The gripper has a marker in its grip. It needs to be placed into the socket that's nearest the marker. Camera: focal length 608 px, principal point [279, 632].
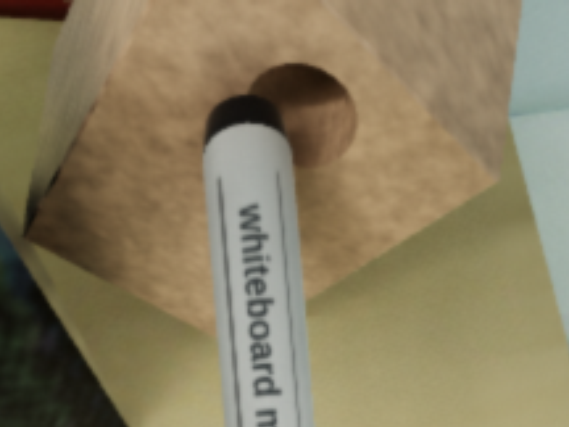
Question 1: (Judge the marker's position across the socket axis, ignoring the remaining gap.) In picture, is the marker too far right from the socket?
No
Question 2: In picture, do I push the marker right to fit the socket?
Yes
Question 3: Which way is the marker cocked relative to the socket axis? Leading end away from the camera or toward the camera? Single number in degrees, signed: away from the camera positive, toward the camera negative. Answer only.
-1
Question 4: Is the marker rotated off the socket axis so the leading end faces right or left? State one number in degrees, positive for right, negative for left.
-13
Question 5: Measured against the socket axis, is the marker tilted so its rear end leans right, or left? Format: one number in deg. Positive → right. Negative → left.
13
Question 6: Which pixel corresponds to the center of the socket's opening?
[300, 120]
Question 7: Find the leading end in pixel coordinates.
[244, 124]
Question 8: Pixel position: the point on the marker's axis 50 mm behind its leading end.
[267, 400]
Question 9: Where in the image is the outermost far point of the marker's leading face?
[241, 157]
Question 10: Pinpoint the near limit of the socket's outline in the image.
[311, 65]
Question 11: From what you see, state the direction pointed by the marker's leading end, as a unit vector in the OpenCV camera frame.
[-0.08, -1.00, 0.00]
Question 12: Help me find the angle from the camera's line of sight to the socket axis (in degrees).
47°
